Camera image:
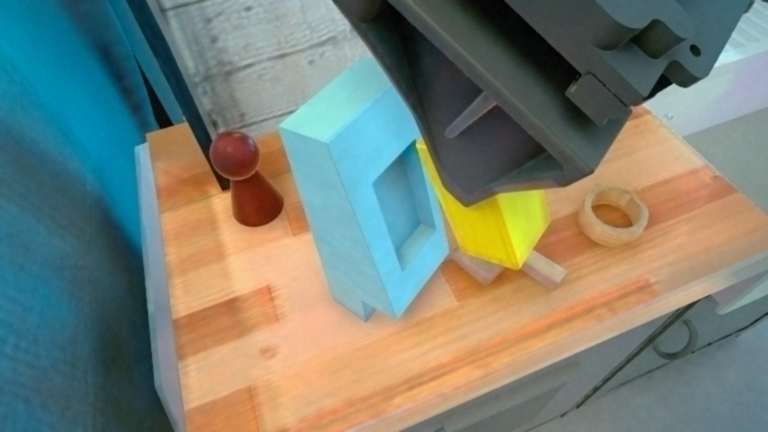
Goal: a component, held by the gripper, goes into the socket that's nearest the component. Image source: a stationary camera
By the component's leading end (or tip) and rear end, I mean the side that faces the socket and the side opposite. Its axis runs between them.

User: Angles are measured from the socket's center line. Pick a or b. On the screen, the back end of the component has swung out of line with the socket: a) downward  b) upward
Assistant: b
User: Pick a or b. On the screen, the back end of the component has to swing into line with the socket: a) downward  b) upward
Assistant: a
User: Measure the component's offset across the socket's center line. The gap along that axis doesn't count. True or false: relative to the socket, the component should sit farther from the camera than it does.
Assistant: True
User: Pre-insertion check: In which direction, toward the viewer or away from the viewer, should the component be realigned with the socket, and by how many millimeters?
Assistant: Away from the viewer, 16.7 mm
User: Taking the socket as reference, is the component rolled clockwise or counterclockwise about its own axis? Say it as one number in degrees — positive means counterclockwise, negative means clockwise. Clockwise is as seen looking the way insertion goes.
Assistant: 3
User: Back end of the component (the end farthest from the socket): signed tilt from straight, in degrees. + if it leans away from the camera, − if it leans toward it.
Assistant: -8°
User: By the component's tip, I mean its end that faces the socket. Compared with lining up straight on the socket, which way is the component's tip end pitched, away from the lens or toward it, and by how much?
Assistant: Away from the lens, 8°
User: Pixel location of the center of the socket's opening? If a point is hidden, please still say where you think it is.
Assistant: (408, 210)
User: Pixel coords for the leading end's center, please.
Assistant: (459, 179)
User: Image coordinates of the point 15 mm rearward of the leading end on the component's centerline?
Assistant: (491, 186)
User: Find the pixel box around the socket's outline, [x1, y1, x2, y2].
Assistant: [371, 138, 436, 273]
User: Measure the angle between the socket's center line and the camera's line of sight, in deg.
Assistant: 59
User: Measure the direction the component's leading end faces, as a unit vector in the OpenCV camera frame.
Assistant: [-0.70, -0.22, 0.68]
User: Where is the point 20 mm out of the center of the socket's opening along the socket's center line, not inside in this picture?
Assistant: (443, 224)
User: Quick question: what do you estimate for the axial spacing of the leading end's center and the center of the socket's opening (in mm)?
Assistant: 28.0
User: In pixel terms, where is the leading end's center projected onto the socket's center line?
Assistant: (459, 230)
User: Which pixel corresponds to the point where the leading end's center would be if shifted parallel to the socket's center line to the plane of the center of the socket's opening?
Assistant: (404, 162)
